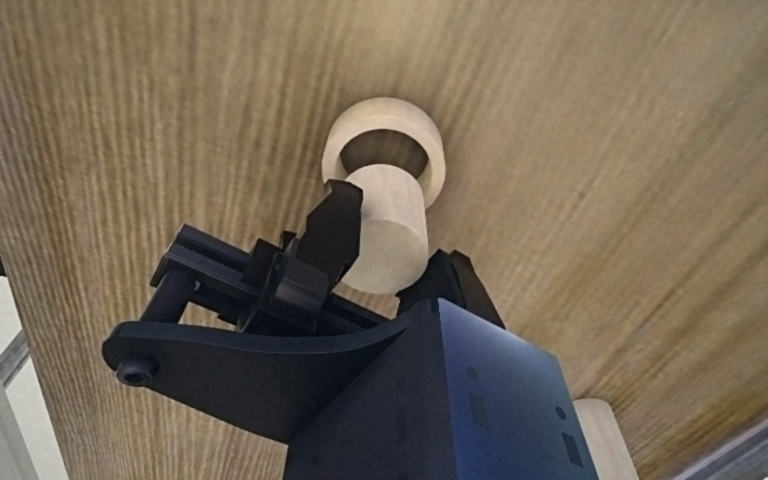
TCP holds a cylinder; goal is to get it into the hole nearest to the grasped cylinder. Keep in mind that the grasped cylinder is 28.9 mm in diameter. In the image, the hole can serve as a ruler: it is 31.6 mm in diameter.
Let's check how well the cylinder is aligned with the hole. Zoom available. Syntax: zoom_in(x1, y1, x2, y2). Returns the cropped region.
zoom_in(280, 110, 510, 340)
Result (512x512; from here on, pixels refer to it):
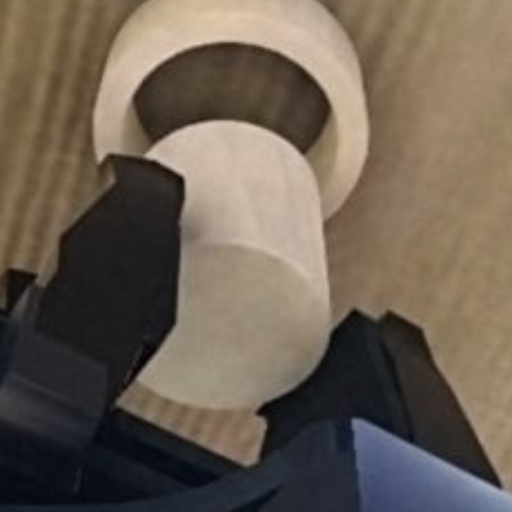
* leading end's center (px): [224, 204]
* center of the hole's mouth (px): [230, 143]
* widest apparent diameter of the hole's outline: 215 px
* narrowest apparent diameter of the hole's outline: 187 px
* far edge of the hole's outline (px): [224, 232]
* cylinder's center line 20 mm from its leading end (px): [221, 284]
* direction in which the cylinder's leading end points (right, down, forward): [0.01, -0.61, 0.79]
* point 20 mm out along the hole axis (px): [225, 220]
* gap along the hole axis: 2.5 mm
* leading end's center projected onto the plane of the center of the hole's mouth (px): [224, 195]
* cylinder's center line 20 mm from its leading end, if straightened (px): [219, 285]
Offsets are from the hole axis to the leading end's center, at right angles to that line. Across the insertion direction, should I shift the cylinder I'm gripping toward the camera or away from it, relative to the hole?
I should shift it toward the camera.
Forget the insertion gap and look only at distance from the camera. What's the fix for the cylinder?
Move it toward the camera.
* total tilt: 1 deg
